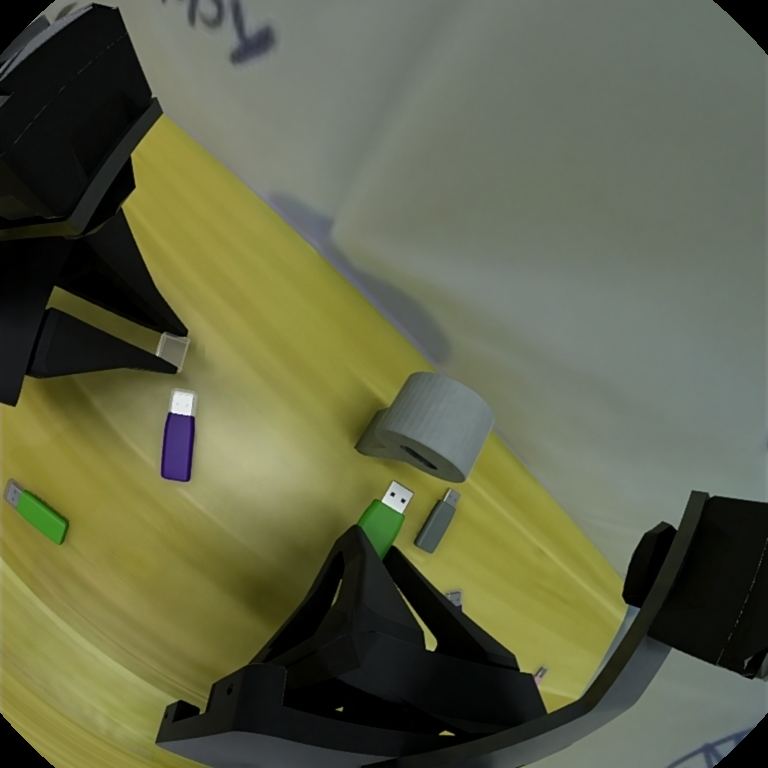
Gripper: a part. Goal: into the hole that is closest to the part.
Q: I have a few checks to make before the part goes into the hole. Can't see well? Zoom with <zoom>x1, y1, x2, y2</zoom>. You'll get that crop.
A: <zoom>350, 400, 490, 540</zoom>
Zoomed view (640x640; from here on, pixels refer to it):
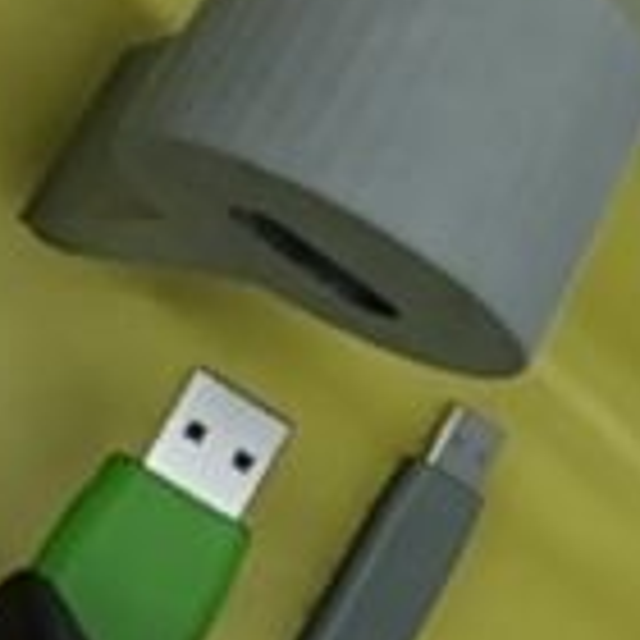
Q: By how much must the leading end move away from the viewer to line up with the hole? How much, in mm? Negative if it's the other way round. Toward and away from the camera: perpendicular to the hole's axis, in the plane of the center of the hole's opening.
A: -4.7
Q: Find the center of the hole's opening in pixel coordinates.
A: (315, 264)
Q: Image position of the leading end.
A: (241, 394)
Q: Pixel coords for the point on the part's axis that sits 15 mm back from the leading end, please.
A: (166, 522)
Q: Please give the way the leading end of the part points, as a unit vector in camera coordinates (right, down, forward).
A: [0.51, -0.78, 0.37]
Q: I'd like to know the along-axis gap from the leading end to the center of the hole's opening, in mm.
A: 14.3 mm
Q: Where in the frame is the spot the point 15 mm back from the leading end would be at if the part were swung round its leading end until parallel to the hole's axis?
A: (166, 522)
